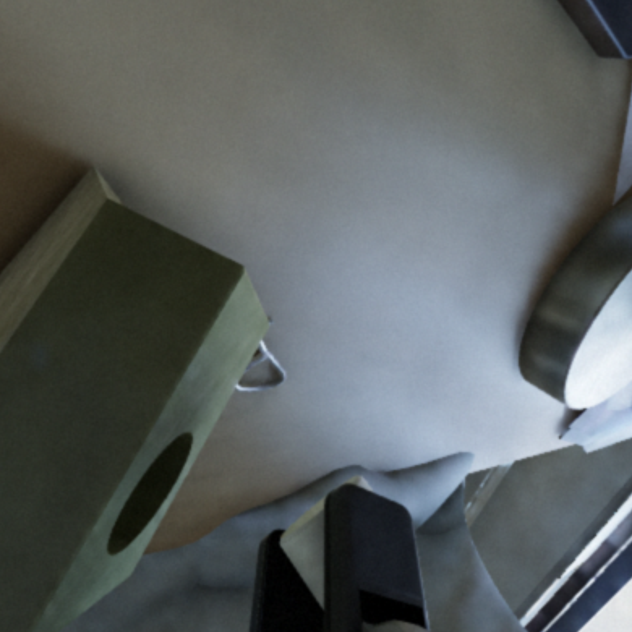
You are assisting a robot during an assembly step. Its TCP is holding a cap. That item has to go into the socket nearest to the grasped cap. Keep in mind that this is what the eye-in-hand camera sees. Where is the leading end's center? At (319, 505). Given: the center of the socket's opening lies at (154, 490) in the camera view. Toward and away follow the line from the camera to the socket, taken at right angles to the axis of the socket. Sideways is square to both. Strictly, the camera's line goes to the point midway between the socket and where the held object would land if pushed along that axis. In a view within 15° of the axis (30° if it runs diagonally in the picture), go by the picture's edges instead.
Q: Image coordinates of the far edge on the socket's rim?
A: (169, 493)

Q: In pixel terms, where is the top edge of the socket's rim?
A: (191, 432)

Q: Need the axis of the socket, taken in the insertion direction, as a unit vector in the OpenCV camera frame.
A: [-0.89, -0.45, 0.07]

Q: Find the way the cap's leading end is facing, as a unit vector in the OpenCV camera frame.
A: [-0.60, -0.77, 0.20]

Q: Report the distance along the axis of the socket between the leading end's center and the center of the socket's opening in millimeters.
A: 38.3 mm

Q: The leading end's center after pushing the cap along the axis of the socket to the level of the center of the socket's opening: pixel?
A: (188, 434)

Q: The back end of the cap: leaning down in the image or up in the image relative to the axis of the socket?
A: down

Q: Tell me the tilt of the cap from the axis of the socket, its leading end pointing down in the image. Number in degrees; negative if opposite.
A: -26

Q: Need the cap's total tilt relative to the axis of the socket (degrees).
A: 26°
